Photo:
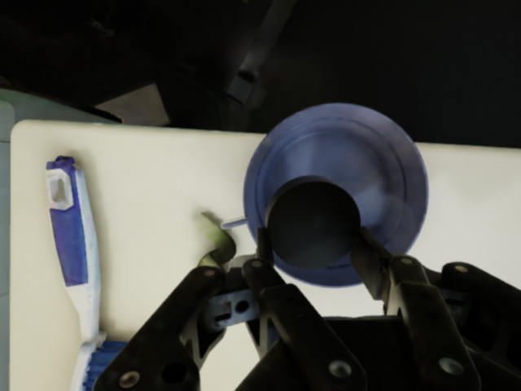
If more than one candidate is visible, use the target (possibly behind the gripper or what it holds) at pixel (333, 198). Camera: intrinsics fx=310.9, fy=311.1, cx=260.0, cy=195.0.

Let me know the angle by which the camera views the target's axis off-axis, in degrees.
8.7

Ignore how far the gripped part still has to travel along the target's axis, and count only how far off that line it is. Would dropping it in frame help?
No

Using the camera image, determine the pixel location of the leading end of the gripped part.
[308, 217]

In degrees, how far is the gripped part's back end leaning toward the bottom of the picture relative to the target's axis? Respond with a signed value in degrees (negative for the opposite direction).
10.7

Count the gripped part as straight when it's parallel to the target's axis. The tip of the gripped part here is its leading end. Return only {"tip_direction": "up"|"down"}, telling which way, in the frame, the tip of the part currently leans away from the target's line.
{"tip_direction": "up"}

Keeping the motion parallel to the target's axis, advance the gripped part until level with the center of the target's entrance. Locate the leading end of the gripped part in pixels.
[308, 215]

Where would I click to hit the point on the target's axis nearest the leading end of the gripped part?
[334, 199]

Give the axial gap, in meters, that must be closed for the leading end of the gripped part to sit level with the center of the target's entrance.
Can't tell exactly when looking along the axis: probably 0.000 to 0.019 m. A side view would help.

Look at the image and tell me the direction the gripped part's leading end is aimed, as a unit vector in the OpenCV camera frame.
[-0.05, -0.28, 0.96]

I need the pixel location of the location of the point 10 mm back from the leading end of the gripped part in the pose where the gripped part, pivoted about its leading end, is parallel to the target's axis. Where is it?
[309, 220]

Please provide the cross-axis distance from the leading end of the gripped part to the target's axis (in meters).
0.018
